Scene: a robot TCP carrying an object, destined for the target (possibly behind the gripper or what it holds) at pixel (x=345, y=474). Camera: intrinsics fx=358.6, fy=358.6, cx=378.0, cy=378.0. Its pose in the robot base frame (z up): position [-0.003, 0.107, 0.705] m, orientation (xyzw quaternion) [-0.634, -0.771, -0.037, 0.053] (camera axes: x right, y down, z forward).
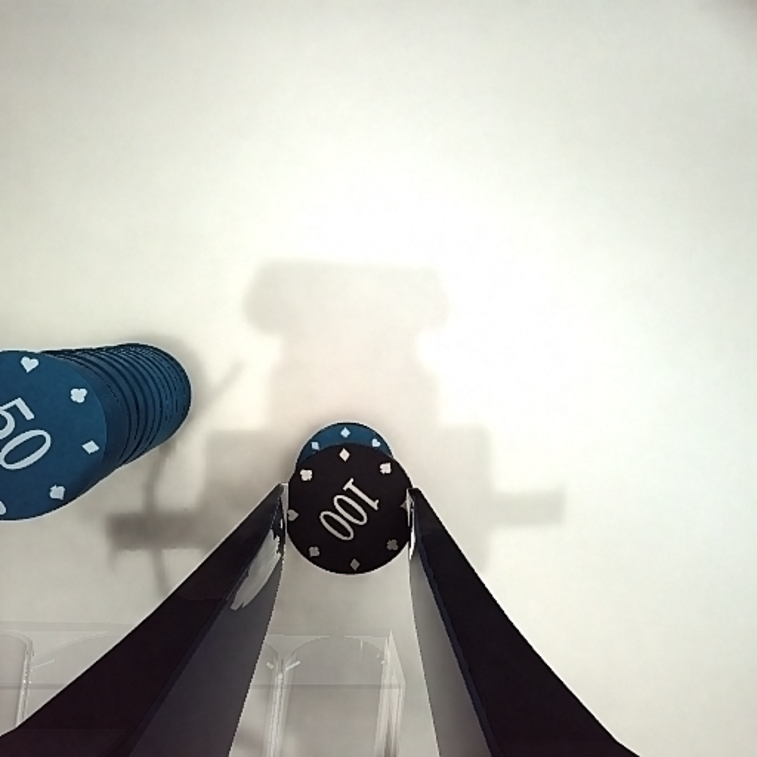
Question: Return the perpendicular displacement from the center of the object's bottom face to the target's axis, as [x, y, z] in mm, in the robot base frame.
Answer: [-0.9, -0.4, 0.0]
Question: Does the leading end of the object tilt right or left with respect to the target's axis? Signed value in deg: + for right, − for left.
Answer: 7
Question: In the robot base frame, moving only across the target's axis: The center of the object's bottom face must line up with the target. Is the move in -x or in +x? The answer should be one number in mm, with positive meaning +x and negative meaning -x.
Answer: -0.9
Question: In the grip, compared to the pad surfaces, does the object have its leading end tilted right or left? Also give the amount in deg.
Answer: Hard to tell from this view: somewhere between 26° left and 9° right. I'd look again from closer, or from another side.
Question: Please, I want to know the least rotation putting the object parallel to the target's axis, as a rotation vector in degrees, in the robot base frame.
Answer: [-6, -6, 0]
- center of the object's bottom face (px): (350, 505)
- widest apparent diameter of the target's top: 103 px
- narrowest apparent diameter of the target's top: 98 px
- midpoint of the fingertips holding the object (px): (350, 502)
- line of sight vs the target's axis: 15°
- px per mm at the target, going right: 2.6
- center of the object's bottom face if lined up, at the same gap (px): (349, 502)
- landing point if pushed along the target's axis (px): (346, 477)
